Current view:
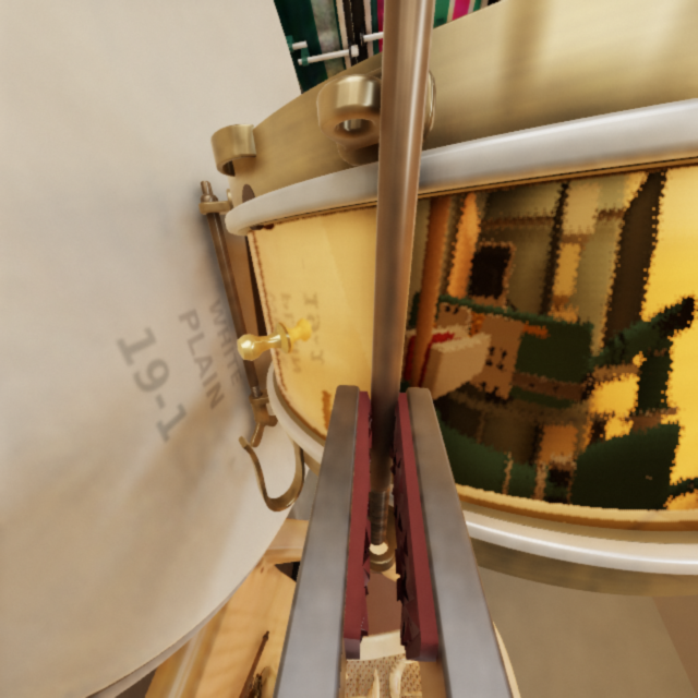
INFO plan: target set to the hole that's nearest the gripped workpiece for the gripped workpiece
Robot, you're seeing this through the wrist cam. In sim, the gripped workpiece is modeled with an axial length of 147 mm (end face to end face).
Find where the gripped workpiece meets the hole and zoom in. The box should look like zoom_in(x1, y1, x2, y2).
zoom_in(300, 450, 420, 570)
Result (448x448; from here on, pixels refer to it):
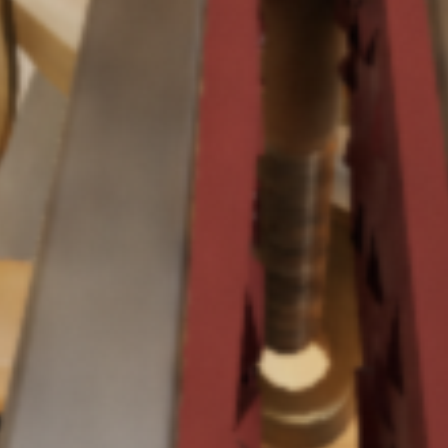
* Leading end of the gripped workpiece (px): [283, 320]
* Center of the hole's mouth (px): [292, 345]
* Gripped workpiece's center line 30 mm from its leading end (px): [299, 79]
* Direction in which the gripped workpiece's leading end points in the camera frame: [0.01, 0.90, 0.43]

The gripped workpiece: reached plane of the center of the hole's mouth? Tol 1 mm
No
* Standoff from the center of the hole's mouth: 3 mm
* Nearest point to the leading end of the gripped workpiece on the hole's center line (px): [290, 318]
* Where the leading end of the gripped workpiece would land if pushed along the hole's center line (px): [284, 346]
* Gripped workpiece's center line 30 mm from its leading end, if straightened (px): [268, 53]

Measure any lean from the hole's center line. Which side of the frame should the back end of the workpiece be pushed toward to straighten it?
Left

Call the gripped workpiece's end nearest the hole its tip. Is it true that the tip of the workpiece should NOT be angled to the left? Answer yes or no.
yes

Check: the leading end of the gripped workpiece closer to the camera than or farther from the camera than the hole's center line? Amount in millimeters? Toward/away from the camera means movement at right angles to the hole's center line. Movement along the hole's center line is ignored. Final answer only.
0 mm

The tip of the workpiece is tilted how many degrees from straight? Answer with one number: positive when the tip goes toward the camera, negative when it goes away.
-4°

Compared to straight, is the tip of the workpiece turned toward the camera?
No
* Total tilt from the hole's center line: 6°
